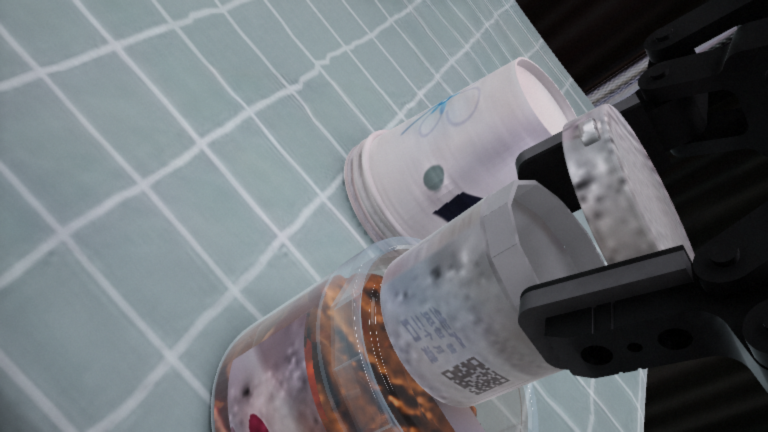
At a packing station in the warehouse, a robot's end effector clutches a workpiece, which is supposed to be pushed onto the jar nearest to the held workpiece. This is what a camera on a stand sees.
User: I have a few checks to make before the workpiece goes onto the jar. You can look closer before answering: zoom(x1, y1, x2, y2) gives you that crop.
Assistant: zoom(358, 20, 768, 430)
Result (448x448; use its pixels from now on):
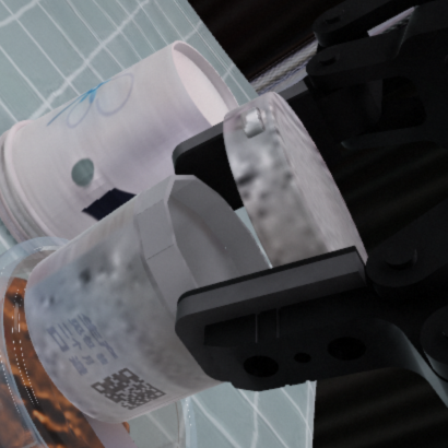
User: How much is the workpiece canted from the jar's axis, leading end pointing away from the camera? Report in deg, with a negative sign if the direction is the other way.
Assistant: -6
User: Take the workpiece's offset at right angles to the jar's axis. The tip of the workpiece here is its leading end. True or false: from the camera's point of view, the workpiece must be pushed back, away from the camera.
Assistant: True
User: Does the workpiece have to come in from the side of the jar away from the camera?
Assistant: No
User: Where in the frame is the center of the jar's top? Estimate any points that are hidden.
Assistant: [228, 261]
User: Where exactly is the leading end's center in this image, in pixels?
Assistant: [280, 221]
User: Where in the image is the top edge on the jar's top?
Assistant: [177, 172]
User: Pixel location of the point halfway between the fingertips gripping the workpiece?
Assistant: [198, 252]
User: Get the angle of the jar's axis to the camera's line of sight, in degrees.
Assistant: 69°
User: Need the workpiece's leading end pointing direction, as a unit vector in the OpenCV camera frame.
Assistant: [-0.80, 0.40, 0.46]
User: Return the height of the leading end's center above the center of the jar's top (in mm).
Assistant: 16.1 mm
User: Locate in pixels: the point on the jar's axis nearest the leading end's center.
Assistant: [288, 229]
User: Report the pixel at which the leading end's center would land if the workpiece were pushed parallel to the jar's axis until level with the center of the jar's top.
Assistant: [221, 254]
